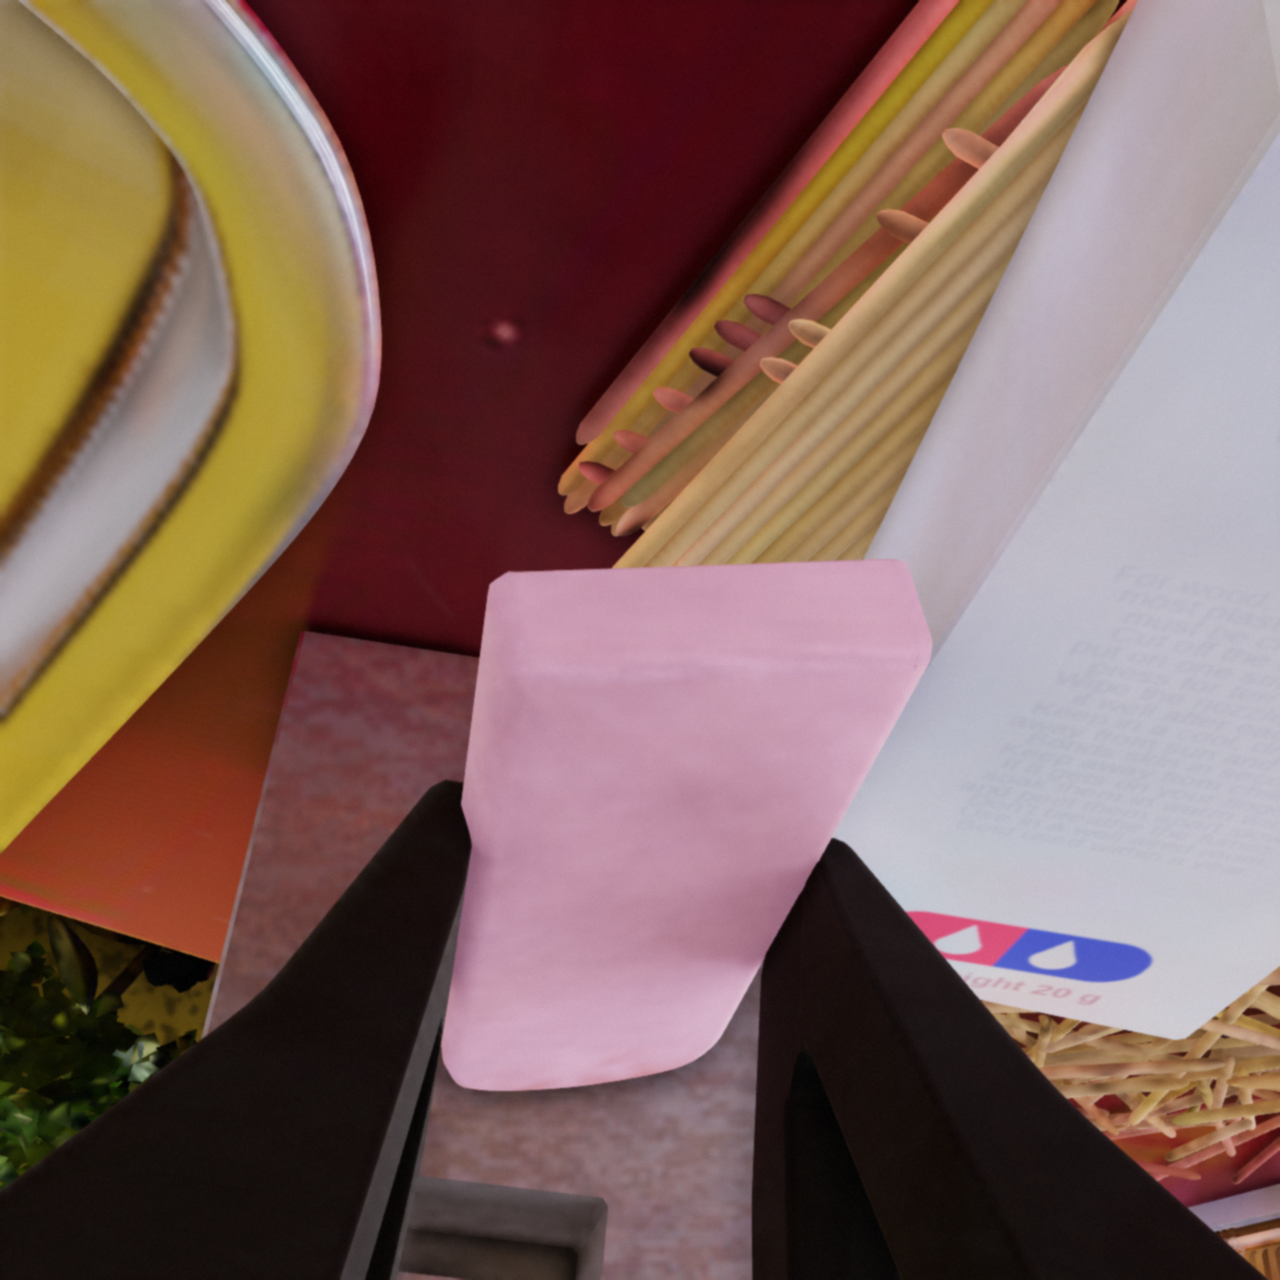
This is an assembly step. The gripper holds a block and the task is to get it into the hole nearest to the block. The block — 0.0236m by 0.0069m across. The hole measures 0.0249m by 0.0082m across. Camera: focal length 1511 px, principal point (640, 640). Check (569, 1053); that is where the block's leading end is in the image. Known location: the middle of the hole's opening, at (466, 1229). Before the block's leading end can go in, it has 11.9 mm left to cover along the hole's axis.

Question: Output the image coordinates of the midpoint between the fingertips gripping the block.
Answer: (627, 877)
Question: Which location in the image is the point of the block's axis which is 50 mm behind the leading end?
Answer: (666, 767)
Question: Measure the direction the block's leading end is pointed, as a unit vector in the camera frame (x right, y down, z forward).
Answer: [-0.16, 0.57, 0.81]
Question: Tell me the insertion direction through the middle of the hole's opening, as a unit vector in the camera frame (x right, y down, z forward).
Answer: [-0.16, 0.54, 0.82]
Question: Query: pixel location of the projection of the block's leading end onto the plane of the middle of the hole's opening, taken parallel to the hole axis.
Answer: (553, 1093)
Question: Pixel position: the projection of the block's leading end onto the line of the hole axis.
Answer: (476, 1197)
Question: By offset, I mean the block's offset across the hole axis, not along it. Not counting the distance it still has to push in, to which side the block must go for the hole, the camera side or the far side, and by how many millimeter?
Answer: To the camera side, 14.1 mm.
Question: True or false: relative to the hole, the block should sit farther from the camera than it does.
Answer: False
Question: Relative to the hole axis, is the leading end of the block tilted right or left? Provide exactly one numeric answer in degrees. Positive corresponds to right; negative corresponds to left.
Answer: 1
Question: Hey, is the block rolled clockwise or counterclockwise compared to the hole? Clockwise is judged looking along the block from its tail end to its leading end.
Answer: counterclockwise
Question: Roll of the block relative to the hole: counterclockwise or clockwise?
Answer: counterclockwise
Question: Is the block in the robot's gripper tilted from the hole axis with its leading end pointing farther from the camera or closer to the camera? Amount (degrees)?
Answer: closer, 2 degrees
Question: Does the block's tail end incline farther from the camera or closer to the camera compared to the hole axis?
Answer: farther
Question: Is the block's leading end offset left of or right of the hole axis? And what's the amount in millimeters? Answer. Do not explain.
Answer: right, 3.3 mm
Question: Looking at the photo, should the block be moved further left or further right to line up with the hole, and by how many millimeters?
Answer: Further left, 3.3 mm
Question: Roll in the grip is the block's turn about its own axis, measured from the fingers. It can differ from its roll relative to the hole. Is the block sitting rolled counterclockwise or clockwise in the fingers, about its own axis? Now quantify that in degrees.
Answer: counterclockwise, 14 degrees
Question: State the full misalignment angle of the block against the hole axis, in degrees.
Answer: 2 degrees
